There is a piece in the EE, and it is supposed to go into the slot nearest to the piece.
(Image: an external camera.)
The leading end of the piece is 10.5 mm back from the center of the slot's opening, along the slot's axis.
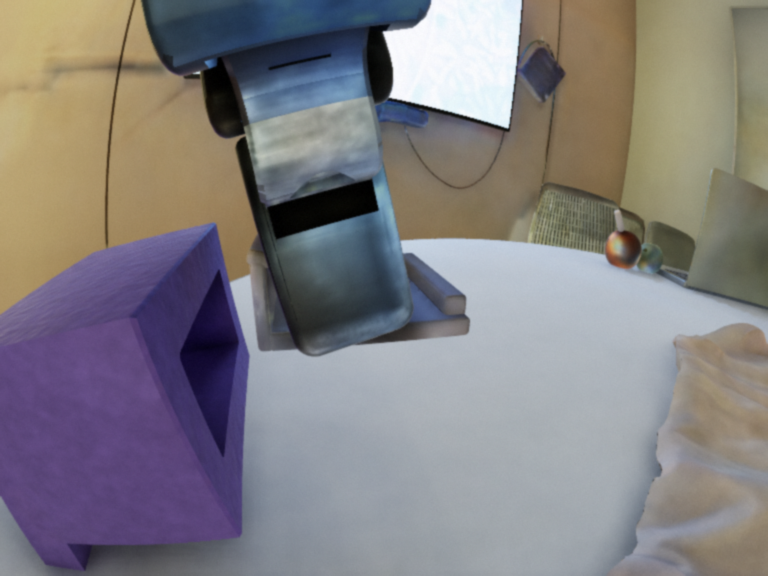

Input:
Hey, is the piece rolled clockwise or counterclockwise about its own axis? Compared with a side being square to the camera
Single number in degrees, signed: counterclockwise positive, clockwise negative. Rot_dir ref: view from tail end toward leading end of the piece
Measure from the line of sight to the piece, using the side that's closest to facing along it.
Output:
16

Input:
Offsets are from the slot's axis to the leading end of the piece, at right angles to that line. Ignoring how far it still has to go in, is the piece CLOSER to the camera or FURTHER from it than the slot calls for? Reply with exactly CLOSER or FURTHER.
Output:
FURTHER

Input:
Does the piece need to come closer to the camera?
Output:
Yes.

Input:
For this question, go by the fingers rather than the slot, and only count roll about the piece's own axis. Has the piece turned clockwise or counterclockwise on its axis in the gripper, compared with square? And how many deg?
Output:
Counterclockwise, 1 degree

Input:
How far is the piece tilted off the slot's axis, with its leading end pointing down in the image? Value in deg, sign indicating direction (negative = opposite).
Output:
-8

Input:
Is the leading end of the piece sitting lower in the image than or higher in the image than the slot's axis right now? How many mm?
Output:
Higher, 14.0 mm

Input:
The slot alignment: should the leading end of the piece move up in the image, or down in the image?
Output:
Down

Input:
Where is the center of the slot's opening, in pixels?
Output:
[217, 346]

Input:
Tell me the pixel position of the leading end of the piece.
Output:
[259, 270]

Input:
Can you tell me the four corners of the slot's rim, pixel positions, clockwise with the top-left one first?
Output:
[219, 268], [239, 341], [223, 459], [178, 355]

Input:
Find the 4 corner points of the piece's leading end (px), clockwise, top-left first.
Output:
[264, 215], [268, 283], [255, 353], [244, 250]

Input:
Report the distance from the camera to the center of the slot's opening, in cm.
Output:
7.9 cm

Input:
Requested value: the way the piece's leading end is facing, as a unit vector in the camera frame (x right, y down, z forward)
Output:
[-0.97, 0.05, -0.22]

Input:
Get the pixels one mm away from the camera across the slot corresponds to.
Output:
1.2

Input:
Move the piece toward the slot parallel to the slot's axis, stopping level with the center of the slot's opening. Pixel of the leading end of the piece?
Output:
[216, 279]

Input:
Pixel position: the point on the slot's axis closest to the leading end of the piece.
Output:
[267, 336]
